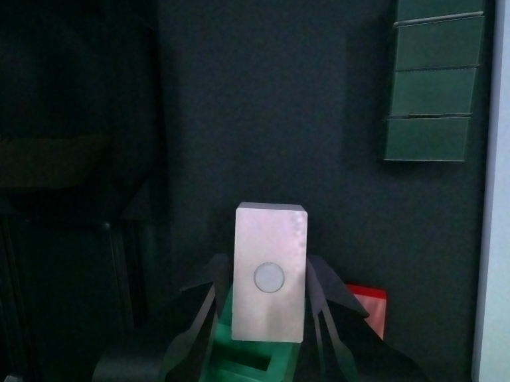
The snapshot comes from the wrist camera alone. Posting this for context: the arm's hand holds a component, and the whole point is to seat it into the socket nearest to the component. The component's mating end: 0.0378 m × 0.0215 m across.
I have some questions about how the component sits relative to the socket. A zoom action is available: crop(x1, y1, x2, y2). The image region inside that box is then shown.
crop(120, 102, 400, 382)
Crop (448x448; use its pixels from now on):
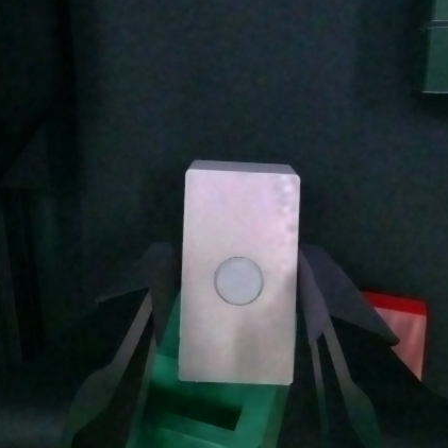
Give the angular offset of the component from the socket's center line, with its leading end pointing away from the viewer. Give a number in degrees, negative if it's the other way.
-4
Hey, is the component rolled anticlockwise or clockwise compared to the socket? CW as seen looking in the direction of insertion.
Anticlockwise
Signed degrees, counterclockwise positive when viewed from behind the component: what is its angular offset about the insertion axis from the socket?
+16
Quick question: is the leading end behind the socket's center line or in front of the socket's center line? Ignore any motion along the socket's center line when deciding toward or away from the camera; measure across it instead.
In front
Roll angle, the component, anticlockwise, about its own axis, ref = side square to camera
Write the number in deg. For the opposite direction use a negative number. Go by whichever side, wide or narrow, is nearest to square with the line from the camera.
2
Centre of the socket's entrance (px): [187, 387]
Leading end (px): [233, 365]
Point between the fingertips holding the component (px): [239, 251]
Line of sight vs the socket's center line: 51°
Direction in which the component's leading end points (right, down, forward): [-0.05, 0.99, 0.10]
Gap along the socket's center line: 11.4 mm
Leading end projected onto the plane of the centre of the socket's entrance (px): [232, 394]
